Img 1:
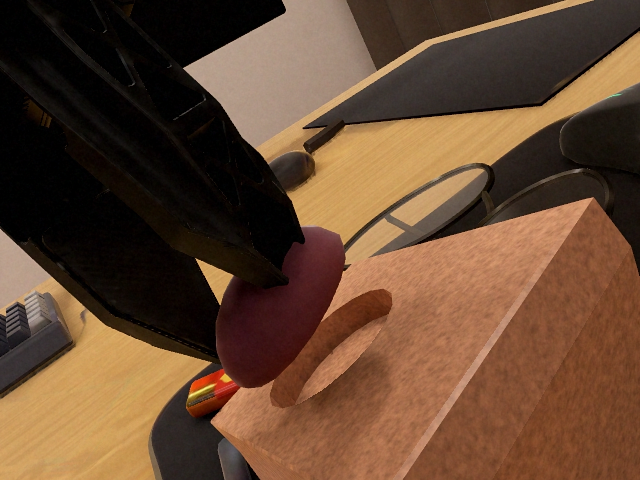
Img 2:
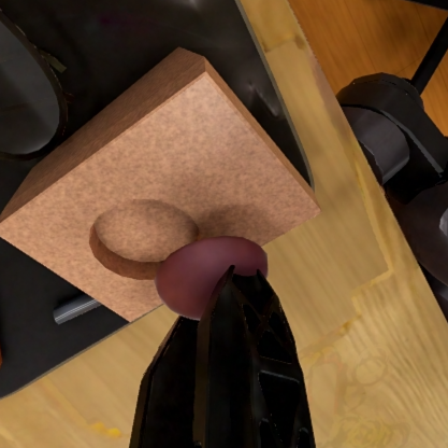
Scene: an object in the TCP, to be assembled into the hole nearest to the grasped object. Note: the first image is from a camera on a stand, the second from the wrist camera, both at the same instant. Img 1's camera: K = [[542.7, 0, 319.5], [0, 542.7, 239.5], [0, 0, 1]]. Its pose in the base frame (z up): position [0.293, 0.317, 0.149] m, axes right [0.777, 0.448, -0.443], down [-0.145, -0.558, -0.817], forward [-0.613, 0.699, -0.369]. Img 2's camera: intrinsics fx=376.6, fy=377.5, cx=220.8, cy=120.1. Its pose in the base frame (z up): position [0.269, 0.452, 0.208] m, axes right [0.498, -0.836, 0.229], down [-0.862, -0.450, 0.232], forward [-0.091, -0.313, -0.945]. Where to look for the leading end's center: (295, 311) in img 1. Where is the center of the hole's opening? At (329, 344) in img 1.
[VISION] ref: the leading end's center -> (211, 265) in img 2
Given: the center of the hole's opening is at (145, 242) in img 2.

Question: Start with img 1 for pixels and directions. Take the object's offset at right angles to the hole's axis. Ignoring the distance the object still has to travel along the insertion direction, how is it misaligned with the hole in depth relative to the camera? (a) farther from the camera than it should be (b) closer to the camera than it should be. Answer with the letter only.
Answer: b
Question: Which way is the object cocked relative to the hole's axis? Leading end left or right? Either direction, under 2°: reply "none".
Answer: Right
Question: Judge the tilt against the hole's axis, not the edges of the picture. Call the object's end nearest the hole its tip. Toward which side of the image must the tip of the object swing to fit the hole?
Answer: Left
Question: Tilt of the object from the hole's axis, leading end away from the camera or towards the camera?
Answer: Away
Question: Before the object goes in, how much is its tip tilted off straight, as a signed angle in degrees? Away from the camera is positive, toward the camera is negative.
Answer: +3°
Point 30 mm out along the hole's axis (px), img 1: (257, 266)
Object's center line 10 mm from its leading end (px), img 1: (258, 288)
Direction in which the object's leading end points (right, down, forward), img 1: [0.80, 0.54, 0.25]
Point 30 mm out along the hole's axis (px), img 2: (136, 311)
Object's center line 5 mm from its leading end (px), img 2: (213, 279)
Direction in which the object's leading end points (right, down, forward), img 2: [-0.20, -0.65, 0.73]
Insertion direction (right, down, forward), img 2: [-0.07, -0.48, 0.88]
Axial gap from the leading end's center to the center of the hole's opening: 20.0 mm
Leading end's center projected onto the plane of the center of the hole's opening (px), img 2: (208, 224)
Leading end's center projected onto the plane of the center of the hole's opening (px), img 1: (352, 373)
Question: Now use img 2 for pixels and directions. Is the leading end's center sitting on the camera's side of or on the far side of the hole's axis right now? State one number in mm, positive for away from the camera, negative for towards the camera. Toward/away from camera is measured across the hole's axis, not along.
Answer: -10.2
